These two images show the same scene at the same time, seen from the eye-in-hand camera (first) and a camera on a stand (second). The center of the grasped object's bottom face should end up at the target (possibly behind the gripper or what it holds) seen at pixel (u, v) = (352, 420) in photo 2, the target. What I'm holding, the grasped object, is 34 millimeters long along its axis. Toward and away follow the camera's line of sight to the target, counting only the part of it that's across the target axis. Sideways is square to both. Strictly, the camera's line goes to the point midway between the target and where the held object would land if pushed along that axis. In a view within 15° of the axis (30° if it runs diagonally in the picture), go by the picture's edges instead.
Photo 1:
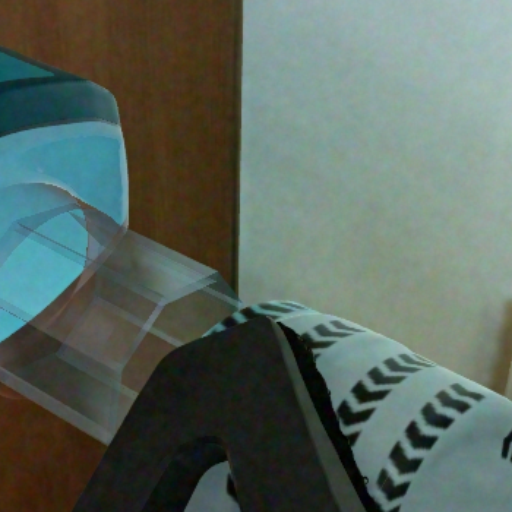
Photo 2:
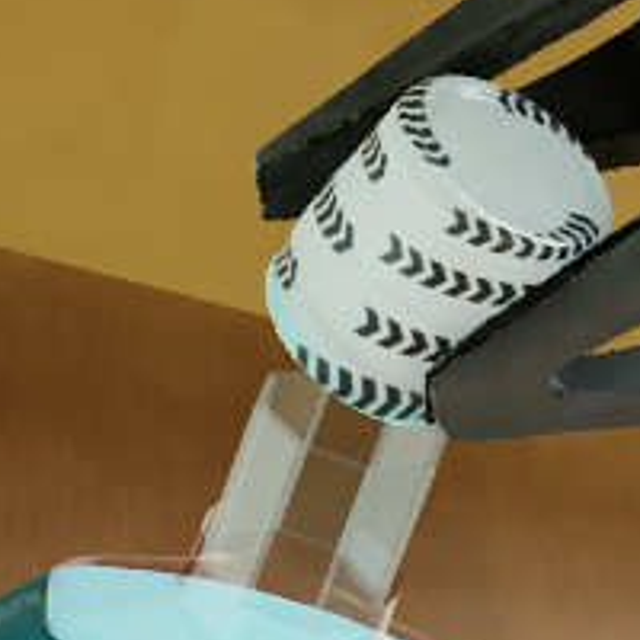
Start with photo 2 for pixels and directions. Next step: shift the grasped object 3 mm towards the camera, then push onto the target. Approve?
Not yet. Tilt the grasped object's back end 15° left and 11° away from the camera, pivoting on its leading end. Then make that move, and push it straight on.
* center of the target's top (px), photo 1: (179, 369)
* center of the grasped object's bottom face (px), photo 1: (249, 423)
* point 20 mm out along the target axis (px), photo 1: (308, 439)
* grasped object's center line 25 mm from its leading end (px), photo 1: (393, 505)
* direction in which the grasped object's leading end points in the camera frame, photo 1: [-0.69, -0.24, 0.68]
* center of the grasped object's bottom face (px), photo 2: (370, 336)
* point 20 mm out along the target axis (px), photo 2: (402, 288)
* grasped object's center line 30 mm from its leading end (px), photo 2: (494, 181)
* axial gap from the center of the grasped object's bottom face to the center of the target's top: 11 mm
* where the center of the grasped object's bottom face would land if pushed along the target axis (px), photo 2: (344, 405)
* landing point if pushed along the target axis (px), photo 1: (184, 388)
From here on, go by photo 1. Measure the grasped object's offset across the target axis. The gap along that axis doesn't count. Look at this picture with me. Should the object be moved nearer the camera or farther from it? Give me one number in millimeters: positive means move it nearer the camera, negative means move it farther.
+3 mm
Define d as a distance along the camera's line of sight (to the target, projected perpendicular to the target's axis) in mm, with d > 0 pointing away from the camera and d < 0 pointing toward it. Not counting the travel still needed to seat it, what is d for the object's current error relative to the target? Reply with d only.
3
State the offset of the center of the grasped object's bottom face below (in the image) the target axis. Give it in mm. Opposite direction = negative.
2
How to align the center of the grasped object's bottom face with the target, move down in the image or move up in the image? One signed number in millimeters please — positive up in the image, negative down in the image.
2
